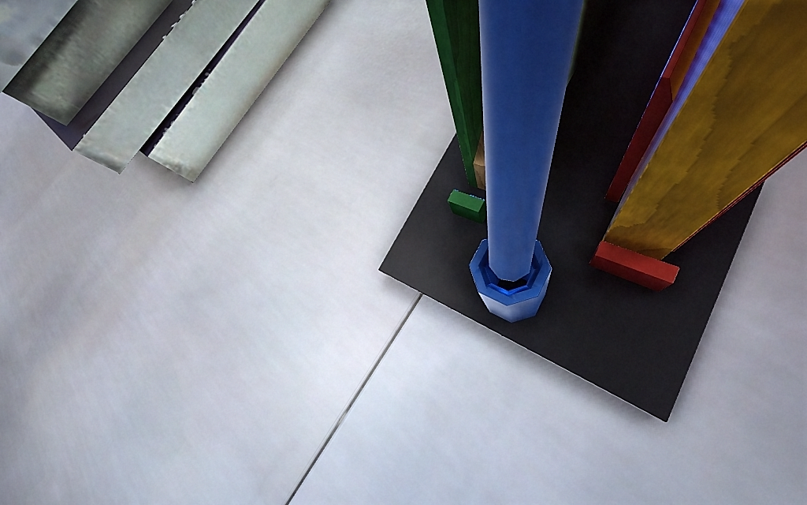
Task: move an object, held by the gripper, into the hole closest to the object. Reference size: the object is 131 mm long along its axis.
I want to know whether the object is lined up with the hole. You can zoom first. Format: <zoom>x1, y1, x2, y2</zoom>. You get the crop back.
<zoom>420, 210, 560, 350</zoom>
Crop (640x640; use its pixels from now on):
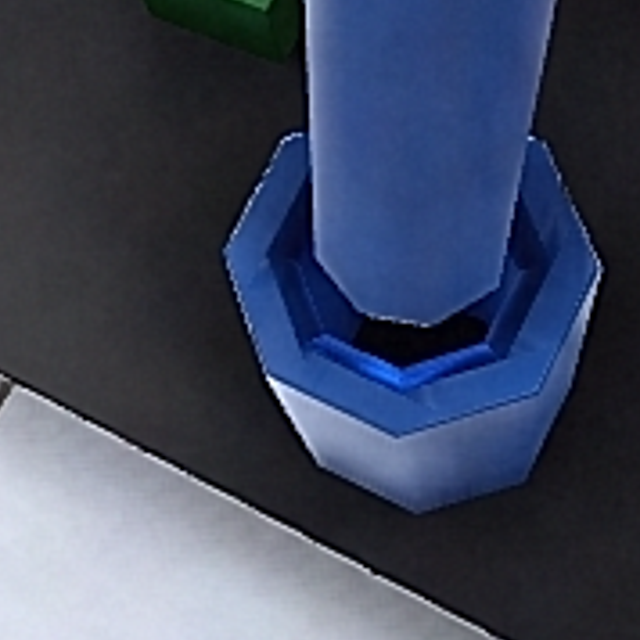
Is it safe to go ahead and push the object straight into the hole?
No. Tilt the object's rear end 5° left and 10° towards the camera, pivoting on its leading end. Shift the object 1 mm away from the camera. Then guide it straight in.
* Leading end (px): (408, 265)
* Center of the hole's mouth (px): (404, 258)
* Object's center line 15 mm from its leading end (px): (420, 117)
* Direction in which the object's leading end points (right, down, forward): [0.24, 0.48, 0.84]
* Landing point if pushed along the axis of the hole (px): (409, 271)
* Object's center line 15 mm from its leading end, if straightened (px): (394, 171)
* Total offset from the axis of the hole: 1 mm
